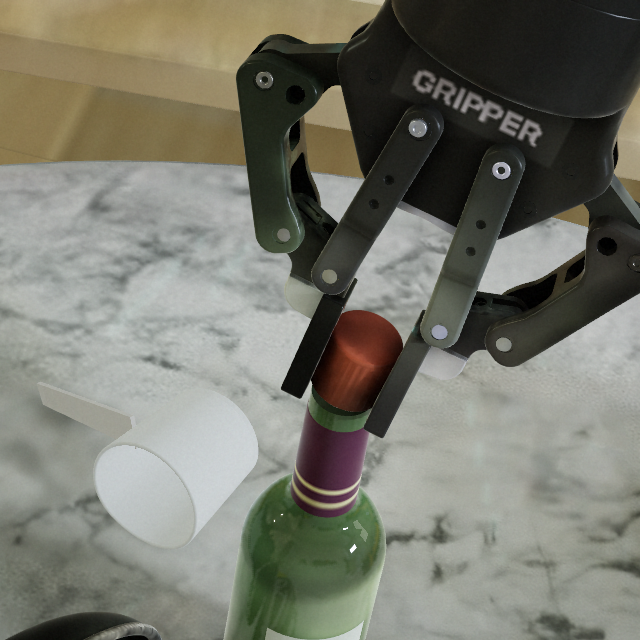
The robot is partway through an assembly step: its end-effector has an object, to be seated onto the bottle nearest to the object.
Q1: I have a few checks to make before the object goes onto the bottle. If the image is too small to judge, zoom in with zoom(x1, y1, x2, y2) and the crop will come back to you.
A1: zoom(290, 330, 420, 460)
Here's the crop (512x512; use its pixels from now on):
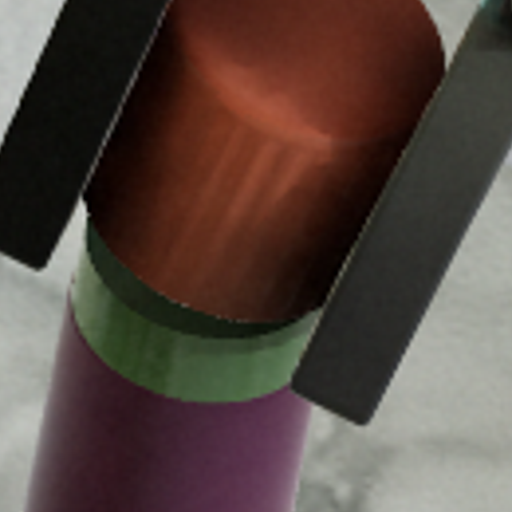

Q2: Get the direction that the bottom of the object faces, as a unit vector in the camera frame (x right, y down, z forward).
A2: [-0.30, 0.66, 0.69]

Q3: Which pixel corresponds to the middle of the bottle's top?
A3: [211, 243]

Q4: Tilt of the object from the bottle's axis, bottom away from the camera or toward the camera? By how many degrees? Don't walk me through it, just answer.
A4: 0.0°

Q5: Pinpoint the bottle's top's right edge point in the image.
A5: [338, 268]

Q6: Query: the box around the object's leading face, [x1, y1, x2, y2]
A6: [77, 92, 362, 324]

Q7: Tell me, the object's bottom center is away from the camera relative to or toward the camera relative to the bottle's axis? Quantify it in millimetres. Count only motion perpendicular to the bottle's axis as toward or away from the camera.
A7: toward, 2 mm

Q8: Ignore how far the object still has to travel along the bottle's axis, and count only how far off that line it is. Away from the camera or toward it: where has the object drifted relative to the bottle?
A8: Toward it

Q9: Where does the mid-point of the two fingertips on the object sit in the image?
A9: [188, 272]

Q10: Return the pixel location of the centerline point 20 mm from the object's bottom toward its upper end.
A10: [299, 43]

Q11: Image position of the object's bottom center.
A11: [220, 207]

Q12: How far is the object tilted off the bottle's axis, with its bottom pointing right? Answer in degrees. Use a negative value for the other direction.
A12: -10.2

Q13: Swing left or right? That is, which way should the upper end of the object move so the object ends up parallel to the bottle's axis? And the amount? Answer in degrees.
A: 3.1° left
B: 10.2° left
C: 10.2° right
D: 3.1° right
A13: B

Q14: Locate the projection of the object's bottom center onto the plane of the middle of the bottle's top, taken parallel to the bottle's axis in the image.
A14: [210, 259]

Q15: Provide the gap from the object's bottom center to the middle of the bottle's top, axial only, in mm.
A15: 6 mm

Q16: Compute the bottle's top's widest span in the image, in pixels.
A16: 257 px

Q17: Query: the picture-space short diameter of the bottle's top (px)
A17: 185 px

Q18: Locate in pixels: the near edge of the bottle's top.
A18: [192, 336]
